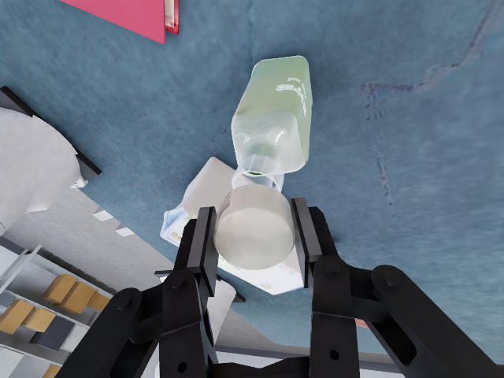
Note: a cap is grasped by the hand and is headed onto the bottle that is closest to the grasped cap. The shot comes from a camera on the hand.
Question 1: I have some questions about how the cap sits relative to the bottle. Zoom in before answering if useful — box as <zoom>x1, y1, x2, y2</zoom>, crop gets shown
<zoom>140, 90, 360, 310</zoom>
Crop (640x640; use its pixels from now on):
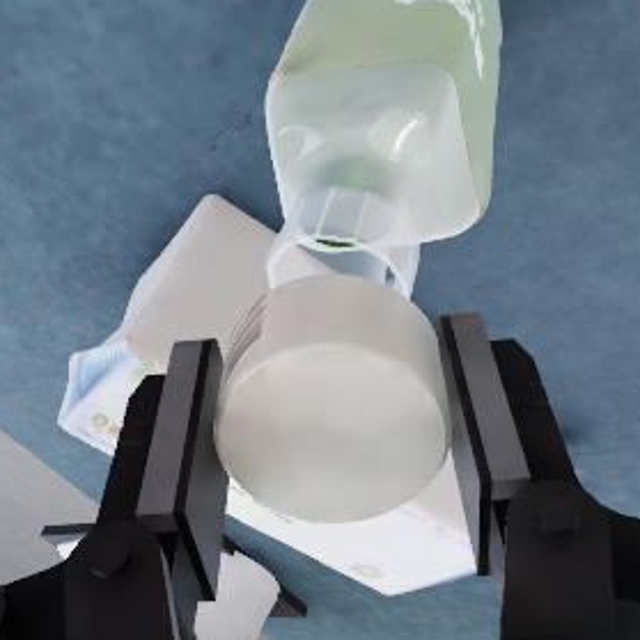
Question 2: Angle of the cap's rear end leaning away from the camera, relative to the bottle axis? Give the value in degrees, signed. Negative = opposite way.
-19
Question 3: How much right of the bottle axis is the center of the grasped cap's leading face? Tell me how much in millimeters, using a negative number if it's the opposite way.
4.0
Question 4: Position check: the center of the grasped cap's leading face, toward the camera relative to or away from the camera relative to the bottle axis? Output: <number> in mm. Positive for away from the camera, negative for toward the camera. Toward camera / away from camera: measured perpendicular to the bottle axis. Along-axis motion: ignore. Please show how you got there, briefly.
Leading end at (333, 367), bottle at (336, 288)
Gap along the axis ≈ 34.1 mm
Pushed straight on, it lands at (371, 239)
Its miss has a component of 56.2 px toward the camera
Scale that way ≈ 3.17 px/mm
Offset = 56.2 / 3.17 = 17.7 mm
So: -17.7
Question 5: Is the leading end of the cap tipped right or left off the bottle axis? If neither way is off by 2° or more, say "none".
left
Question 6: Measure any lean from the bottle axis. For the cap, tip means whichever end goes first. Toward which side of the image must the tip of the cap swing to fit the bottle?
Right
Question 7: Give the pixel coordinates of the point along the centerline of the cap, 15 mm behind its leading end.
(332, 422)
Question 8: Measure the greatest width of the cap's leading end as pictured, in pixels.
216
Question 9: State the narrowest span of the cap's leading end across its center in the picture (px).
175
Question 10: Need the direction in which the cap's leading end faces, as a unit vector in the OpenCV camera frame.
[0.02, -0.50, 0.87]
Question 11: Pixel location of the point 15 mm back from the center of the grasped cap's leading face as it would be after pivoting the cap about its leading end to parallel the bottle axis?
(312, 438)
